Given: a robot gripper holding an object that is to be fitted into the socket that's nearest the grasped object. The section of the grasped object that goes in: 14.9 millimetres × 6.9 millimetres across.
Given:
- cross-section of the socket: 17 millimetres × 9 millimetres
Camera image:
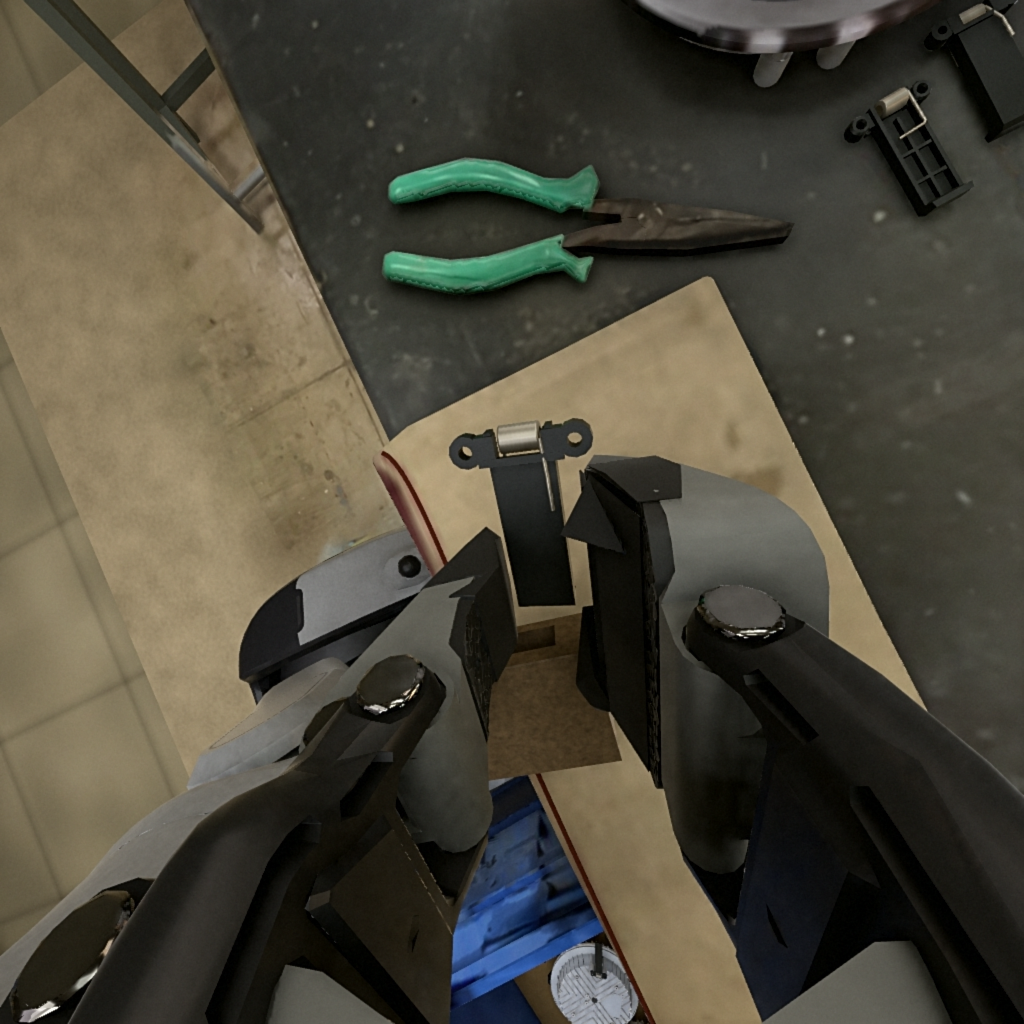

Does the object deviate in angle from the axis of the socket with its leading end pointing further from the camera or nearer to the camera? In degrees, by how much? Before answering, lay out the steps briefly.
If it were straight, the object would be seen about 57° from end-on
It's seen about 52° from end-on
Its back end leans 57 - 52 = 5° nearer to the camera, so its leading end points further from the camera
Answer: further, 5 degrees
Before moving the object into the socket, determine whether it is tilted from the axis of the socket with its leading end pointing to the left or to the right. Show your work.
Leading end at x=548, y=602
30 mm back along its center line: x=531, y=500
If it were straight, that would be at x=516, y=500
The difference has a component of 13.0 px to the right
At about 4.16 px/mm, that's 13.0 / 4.16 = 3.1 mm
Its back end leans asin(3.1 / 30) = 6° that way, so its leading end points to the left
Answer: left
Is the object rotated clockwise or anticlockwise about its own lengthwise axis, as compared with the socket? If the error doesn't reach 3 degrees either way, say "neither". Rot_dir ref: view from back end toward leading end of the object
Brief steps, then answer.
Across its leading end, its midline runs from x=521, y=603 to x=576, y=601
Matched to the socket, that would run from x=521, y=605 to x=576, y=598
So it's rolled about 8° clockwise
Answer: clockwise
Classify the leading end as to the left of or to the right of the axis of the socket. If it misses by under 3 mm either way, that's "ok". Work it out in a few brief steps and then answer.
Leading end at x=548, y=602, socket at x=527, y=640
Gap along the axis ≈ 15.2 mm
Pushed straight in, it lands at x=562, y=646
Its miss has a component of 31.8 px to the right
Scale that way ≈ 3.46 px/mm
Offset = 31.8 / 3.46 = 9.2 mm
Answer: right
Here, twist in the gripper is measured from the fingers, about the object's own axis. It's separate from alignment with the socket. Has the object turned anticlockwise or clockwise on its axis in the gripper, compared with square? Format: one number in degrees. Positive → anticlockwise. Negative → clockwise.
-9
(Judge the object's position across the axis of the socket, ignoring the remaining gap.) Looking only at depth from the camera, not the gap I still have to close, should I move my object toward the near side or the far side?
Toward the far side.
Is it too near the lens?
Yes
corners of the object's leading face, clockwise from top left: x=523, y=595, x=577, y=593, x=576, y=609, x=519, y=611
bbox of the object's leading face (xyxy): [519, 593, 577, 611]
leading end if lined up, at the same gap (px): x=512, y=598
